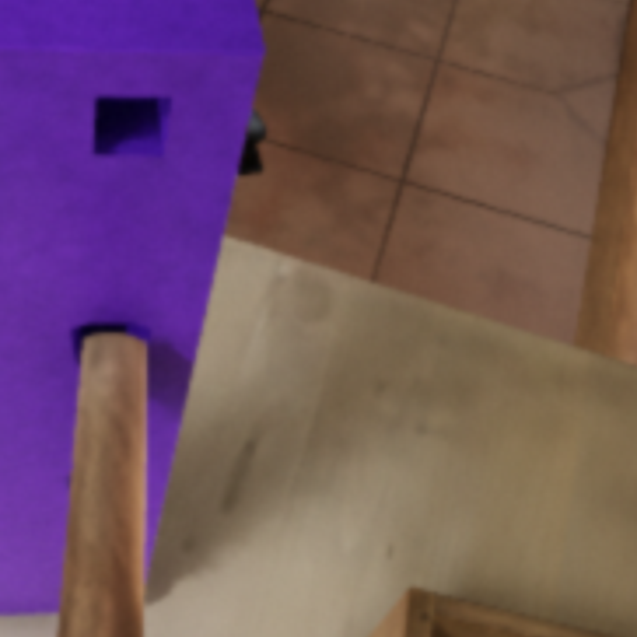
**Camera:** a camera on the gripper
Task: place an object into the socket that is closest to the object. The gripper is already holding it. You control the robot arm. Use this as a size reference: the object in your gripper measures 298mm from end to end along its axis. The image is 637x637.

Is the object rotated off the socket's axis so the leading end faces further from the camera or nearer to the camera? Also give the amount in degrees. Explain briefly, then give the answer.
Leading end at (113, 351)
50 mm back along its center line: (102, 573)
If it were straight, that would be at (128, 573)
The difference has a component of 0.7 px nearer to the camera
At about 2.22 px/mm, that's 0.7 / 2.22 = 0.3 mm
Its tail end leans asin(0.3 / 50) = 0° that way
=> 0°
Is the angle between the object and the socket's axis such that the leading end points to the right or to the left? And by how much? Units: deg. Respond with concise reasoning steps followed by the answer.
Leading end at (113, 351)
50 mm back along its center line: (102, 573)
If it were straight, that would be at (128, 573)
The difference has a component of 25.7 px to the left
At about 5.52 px/mm, that's 25.7 / 5.52 = 4.7 mm
Its tail end leans asin(4.7 / 50) = 5° that way, so its leading end points to the right
=> right, 5°
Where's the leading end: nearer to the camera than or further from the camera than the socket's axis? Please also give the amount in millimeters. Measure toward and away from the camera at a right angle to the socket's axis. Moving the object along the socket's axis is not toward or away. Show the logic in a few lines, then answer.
Leading end at (113, 351), socket at (110, 346)
Gap along the axis ≈ 3.1 mm
Pushed straight in, it lands at (112, 339)
Its miss has a component of 7.1 px nearer to the camera
Scale that way ≈ 2.88 px/mm
Offset = 7.1 / 2.88 = 2.5 mm
=> nearer, 2.5 mm
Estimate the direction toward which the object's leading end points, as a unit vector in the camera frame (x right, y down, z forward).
[0.04, -0.86, 0.51]
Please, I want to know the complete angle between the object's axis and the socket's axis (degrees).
5°
